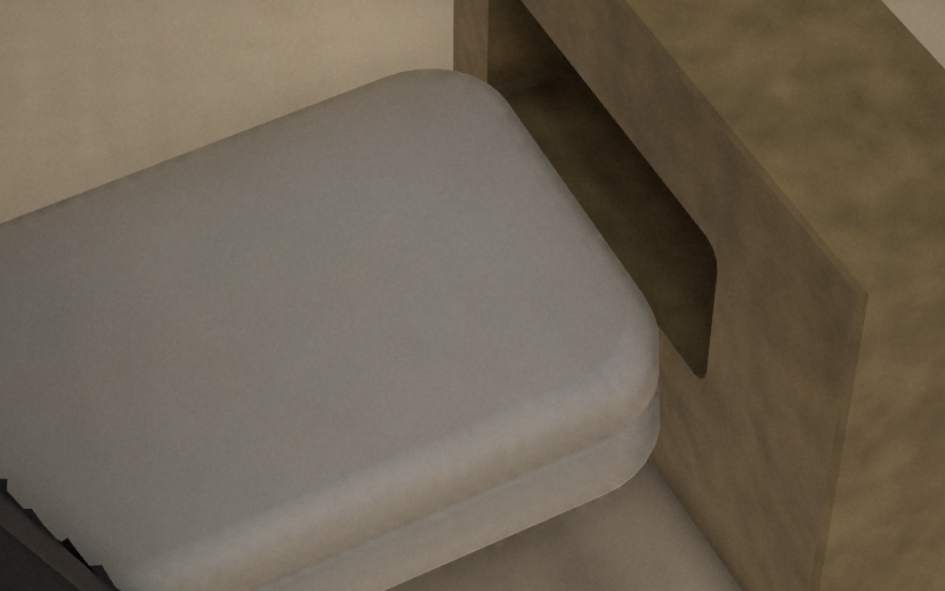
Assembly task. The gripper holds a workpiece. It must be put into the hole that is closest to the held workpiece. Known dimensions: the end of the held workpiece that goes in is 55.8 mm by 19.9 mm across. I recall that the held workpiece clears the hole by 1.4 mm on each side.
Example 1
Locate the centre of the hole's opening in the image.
(594, 168)
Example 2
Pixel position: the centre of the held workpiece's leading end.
(578, 244)
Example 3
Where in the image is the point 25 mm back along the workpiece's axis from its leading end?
(382, 323)
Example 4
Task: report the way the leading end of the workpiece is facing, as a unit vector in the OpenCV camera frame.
[0.89, -0.37, 0.26]
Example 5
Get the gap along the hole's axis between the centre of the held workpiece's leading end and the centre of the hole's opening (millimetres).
11.7
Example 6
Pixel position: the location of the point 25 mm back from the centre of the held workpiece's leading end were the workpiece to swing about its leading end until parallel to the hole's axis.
(382, 311)
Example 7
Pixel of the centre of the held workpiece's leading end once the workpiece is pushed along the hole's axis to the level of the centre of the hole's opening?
(666, 214)
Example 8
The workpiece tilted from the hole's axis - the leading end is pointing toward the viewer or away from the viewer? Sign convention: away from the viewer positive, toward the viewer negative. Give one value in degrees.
-5
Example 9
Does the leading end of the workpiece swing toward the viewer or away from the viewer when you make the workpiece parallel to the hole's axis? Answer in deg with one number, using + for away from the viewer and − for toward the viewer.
+5
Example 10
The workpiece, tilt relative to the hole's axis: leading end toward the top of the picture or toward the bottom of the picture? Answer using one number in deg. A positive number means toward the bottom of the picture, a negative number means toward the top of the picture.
-3
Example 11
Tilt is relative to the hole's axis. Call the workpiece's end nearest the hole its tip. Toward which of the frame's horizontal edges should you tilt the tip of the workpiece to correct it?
Toward the bottom edge
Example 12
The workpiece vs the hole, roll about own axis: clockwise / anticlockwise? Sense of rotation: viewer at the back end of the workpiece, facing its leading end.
Clockwise
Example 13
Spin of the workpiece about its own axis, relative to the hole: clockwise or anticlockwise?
Clockwise
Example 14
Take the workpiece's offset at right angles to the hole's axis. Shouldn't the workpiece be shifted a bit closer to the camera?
No
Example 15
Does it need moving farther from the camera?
Yes.
